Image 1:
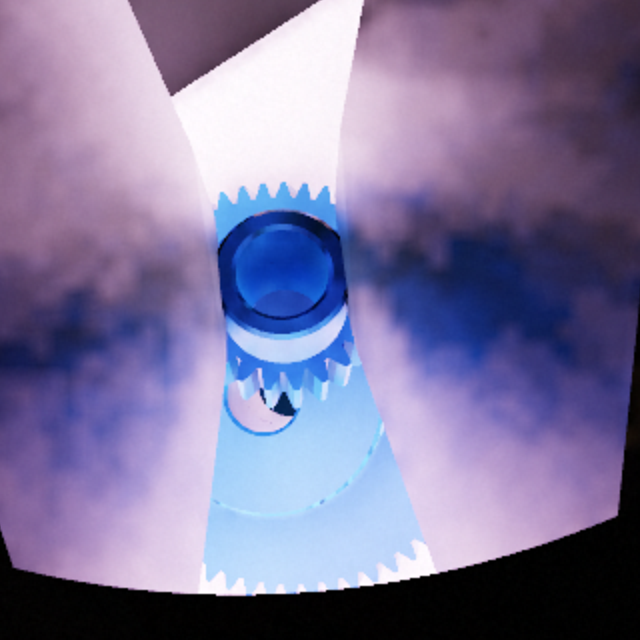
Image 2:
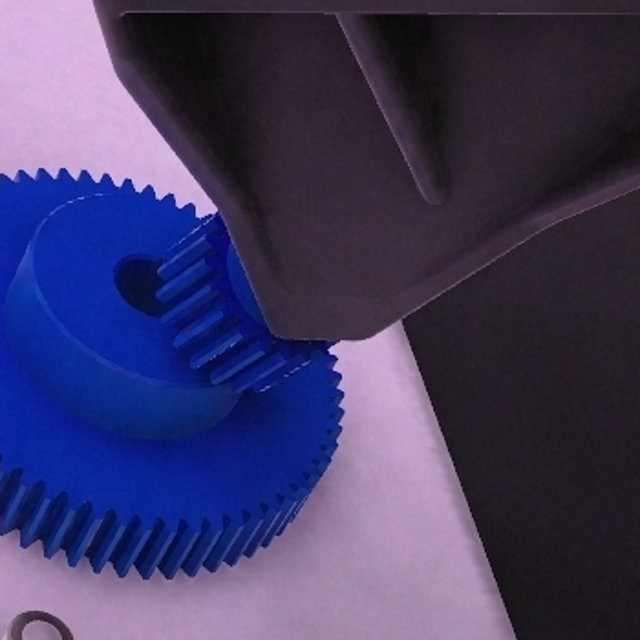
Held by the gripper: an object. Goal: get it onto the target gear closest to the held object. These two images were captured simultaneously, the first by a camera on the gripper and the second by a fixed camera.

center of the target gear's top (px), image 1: [262, 395]
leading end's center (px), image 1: [284, 326]
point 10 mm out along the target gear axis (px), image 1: [245, 402]
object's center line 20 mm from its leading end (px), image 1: [281, 273]
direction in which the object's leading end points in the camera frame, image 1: [0.09, 0.32, 0.94]
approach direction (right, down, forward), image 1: [0.26, 0.02, 0.97]
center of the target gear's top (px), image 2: [154, 285]
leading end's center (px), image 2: [229, 311]
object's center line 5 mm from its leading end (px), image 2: [252, 296]
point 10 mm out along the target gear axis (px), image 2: [181, 232]
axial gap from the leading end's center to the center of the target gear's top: 5.2 mm
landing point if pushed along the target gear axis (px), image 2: [214, 338]
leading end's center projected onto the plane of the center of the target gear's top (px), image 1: [291, 325]

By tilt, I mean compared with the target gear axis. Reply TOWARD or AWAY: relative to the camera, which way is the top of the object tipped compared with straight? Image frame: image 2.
TOWARD

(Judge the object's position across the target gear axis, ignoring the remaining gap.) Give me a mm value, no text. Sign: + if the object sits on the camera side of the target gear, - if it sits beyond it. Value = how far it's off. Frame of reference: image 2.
3.4

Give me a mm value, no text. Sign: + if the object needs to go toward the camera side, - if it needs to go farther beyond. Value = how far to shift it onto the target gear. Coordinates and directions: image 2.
-3.4

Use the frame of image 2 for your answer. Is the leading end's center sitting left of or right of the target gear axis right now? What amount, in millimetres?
right, 9.9 mm

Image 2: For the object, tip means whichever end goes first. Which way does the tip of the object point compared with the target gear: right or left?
Left
